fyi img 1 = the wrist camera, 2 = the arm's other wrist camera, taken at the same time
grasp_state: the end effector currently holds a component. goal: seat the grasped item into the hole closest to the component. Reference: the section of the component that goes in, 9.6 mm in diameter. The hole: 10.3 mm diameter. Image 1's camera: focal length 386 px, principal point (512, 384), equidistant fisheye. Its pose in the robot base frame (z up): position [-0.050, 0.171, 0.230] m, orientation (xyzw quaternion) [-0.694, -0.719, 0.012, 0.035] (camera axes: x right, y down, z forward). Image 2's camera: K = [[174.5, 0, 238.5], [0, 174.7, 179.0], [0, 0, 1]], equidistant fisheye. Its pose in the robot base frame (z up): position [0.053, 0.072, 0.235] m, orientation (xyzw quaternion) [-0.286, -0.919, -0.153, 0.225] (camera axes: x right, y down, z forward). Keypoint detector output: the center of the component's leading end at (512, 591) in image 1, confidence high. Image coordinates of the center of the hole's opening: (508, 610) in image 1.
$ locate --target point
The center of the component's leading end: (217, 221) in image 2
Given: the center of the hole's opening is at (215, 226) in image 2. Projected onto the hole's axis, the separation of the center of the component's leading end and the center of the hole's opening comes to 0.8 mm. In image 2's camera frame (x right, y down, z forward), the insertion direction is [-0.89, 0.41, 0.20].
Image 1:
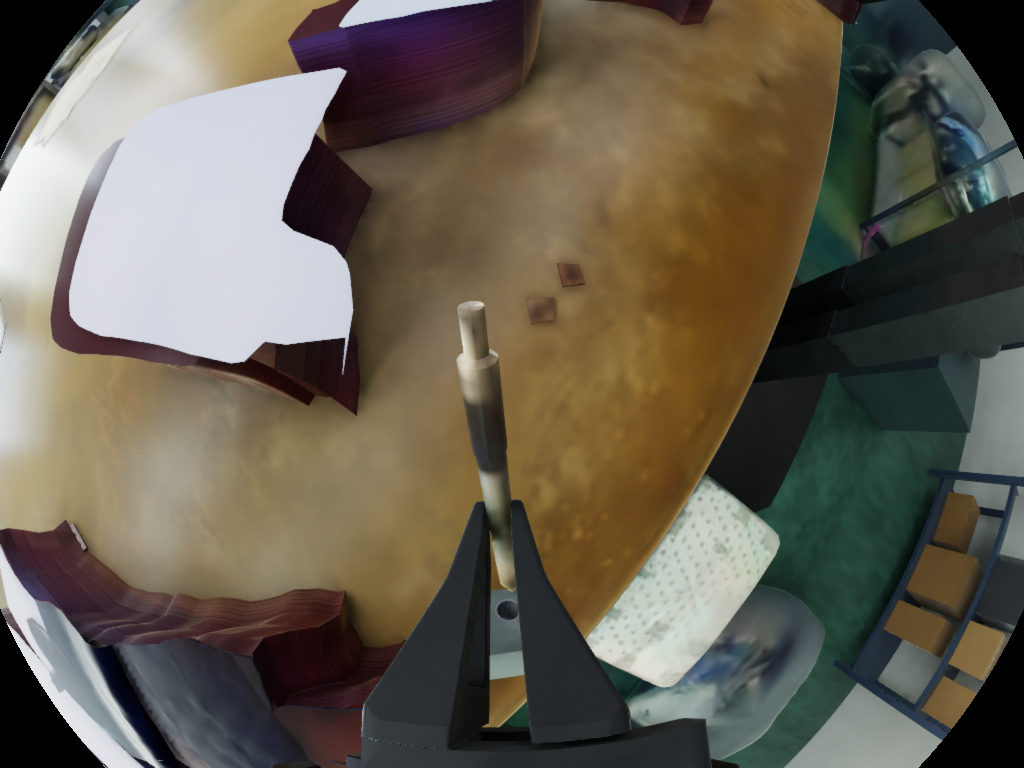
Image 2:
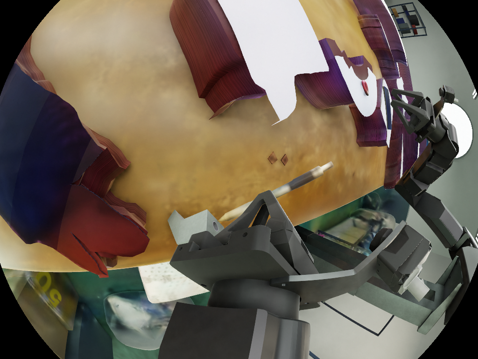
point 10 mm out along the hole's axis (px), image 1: (509, 600)
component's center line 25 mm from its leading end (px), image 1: (508, 567)
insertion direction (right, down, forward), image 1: [-0.05, 0.87, 0.49]
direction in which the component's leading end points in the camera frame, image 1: [0.07, 0.82, 0.57]
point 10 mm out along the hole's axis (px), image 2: (223, 223)
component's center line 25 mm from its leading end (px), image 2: (235, 213)
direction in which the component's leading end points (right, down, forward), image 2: [-0.83, 0.46, 0.32]
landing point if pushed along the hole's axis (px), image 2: (217, 221)
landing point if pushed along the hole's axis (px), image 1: (512, 592)
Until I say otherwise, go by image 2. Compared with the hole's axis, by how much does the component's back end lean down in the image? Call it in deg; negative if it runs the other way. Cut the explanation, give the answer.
-2
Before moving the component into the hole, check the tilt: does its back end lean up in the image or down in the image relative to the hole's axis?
up
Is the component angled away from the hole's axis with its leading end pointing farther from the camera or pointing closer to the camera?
farther
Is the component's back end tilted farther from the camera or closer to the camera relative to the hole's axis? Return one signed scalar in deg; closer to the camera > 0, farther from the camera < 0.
+8
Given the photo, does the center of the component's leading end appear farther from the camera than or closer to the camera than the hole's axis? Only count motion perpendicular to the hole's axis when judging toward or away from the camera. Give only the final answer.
farther
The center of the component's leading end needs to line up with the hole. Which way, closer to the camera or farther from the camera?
closer
